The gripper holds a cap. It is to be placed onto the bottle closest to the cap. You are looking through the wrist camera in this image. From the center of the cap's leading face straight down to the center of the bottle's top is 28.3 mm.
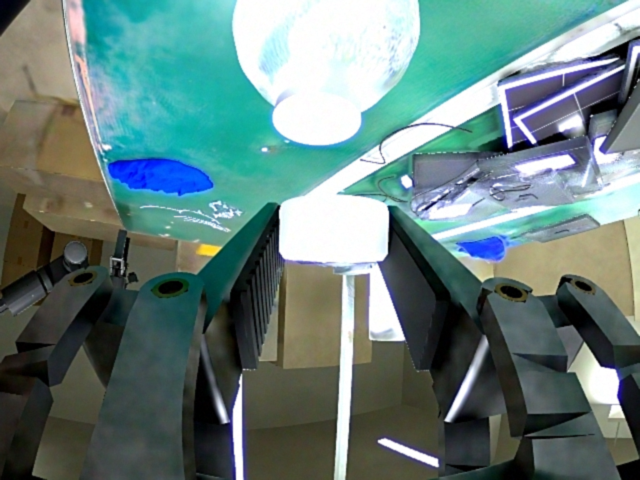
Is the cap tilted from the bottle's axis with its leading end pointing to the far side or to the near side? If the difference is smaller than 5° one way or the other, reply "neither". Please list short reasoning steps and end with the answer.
Leading end at (334,208)
10 mm back along its center line: (333,238)
If it were straight, that would be at (333,237)
The difference has a component of 1.2 px to the far side
At about 0.81 px/mm, that's 1.2 / 0.81 = 1.5 mm
Its tail end leans asin(1.5 / 10) = 9° that way, so its leading end points to the near side
Answer: Near side
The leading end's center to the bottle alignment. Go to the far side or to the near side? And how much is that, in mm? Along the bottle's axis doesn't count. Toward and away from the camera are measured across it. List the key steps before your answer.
Leading end at (334,208), bottle at (316,121)
Gap along the axis ≈ 28.3 mm
Pushed straight on, it lands at (335,136)
Its miss has a component of 14.7 px to the far side
Scale that way ≈ 1.61 px/mm
Offset = 14.7 / 1.61 = 9.1 mm
Answer: 9.1 mm to the near side
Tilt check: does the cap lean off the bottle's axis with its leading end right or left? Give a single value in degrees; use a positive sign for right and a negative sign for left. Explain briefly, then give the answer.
Leading end at (334,208)
10 mm back along its center line: (333,238)
If it were straight, that would be at (333,237)
The difference has a component of 0.2 px right
At about 3.09 px/mm, that's 0.2 / 3.09 = 0.1 mm
Its tail end leans asin(0.1 / 10) = 1° that way, so its leading end points left
Answer: -1
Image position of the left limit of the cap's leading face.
(280,206)
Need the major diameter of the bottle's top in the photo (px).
88
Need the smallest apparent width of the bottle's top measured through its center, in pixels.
52
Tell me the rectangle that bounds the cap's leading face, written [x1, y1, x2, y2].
[280, 194, 388, 217]
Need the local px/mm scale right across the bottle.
2.9
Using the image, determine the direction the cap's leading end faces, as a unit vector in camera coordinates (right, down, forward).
[0.03, -0.99, 0.11]
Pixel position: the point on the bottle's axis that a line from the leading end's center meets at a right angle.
(313,196)
